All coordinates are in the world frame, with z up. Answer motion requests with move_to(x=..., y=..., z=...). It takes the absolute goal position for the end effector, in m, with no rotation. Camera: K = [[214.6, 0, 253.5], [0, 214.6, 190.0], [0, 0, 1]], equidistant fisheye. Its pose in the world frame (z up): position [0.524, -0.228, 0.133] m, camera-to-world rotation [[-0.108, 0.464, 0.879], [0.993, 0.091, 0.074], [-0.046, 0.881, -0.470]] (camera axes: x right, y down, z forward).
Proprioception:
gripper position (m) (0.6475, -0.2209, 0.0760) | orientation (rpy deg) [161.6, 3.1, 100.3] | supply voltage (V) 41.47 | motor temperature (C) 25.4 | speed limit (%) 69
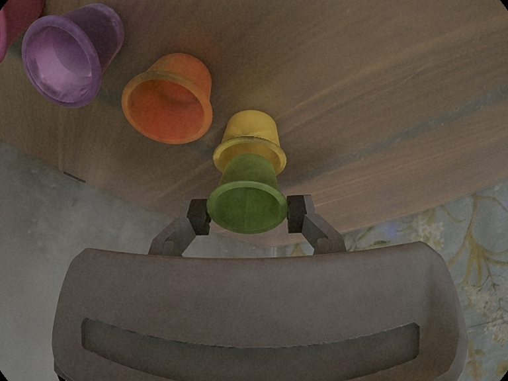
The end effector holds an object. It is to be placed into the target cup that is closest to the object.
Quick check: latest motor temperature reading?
25.4 C
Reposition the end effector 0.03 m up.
move_to(x=0.6475, y=-0.2209, z=0.1060)
